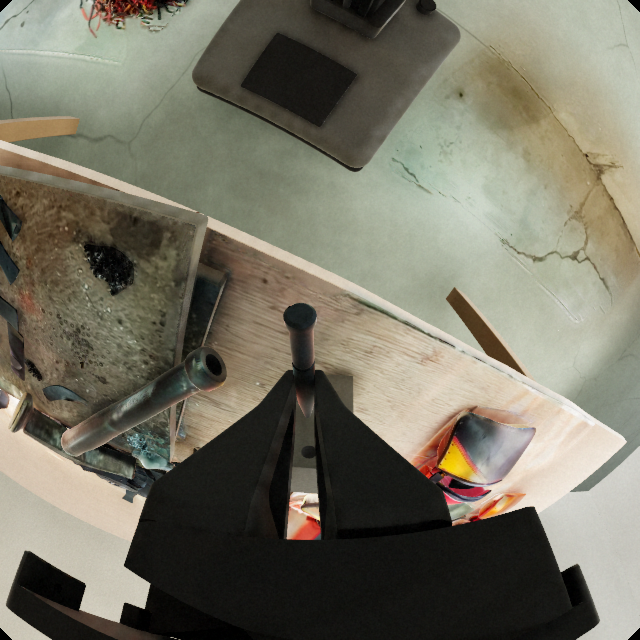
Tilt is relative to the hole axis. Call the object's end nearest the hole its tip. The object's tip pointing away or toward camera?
away
